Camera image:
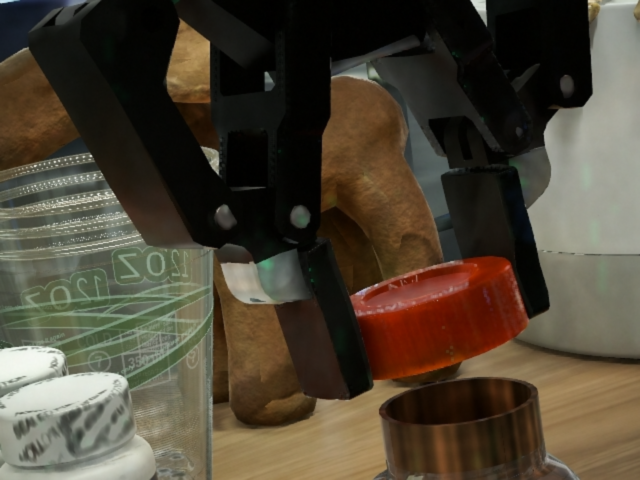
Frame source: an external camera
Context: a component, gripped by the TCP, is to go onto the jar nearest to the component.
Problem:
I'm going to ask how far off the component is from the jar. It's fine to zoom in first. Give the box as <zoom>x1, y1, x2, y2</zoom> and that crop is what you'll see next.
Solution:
<zoom>310, 170, 620, 480</zoom>
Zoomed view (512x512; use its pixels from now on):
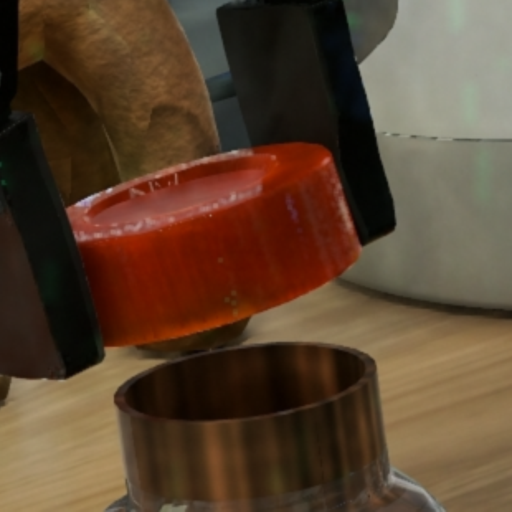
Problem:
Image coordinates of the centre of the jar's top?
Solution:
x=244, y=381
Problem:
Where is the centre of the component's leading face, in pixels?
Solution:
x=210, y=293
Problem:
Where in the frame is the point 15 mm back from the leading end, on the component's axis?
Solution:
x=180, y=192
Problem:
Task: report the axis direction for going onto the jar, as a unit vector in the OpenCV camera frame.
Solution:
[0.14, 0.97, 0.21]
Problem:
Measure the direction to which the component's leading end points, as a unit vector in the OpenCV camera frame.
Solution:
[0.29, 0.94, 0.15]
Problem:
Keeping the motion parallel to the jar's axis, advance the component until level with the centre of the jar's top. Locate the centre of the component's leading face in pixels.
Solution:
x=222, y=375
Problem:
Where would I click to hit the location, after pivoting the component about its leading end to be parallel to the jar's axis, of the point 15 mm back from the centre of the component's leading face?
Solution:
x=196, y=190
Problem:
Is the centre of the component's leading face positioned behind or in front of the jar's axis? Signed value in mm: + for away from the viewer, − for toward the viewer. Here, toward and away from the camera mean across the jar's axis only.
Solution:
4
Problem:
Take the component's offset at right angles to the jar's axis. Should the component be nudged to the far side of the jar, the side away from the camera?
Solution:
No
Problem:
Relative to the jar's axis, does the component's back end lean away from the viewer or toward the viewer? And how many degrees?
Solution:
Away, 3°
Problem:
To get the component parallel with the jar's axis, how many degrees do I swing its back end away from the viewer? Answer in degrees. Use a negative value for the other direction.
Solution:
-3
